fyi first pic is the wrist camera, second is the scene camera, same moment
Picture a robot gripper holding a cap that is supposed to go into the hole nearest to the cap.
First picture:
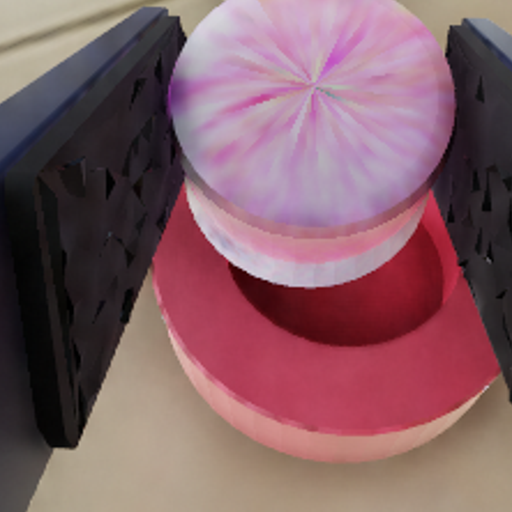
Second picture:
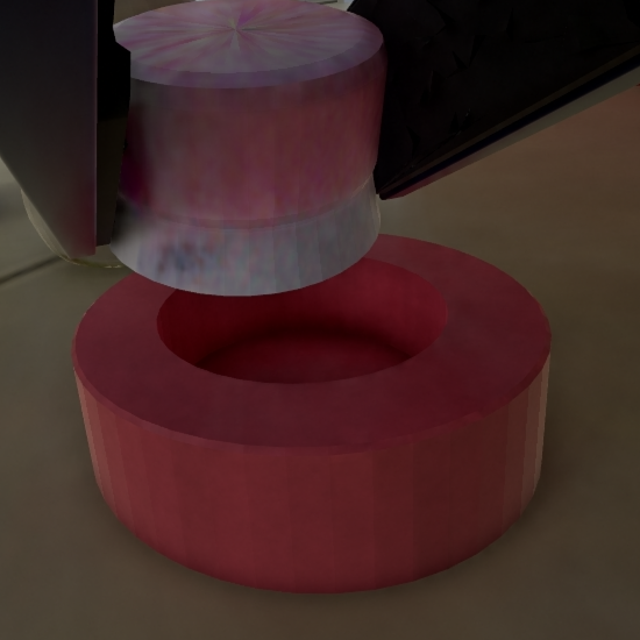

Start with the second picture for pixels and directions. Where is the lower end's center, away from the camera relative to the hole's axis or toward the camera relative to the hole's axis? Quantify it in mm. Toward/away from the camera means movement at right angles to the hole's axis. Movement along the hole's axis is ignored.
0 mm
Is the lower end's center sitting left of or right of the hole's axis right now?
left
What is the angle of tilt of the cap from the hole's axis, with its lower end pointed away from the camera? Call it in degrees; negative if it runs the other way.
14
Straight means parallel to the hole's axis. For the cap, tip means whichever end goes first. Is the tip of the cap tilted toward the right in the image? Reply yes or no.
no
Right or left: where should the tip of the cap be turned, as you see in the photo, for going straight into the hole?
right
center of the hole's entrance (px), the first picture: (342, 228)
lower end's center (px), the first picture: (307, 163)
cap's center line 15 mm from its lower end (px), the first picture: (311, 122)
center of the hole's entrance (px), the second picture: (296, 305)
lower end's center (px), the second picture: (239, 209)
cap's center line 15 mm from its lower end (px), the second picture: (237, 110)
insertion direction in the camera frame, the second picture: [0.11, 0.94, 0.33]
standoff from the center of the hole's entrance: 15 mm
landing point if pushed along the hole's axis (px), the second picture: (248, 307)
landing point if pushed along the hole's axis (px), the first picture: (304, 214)
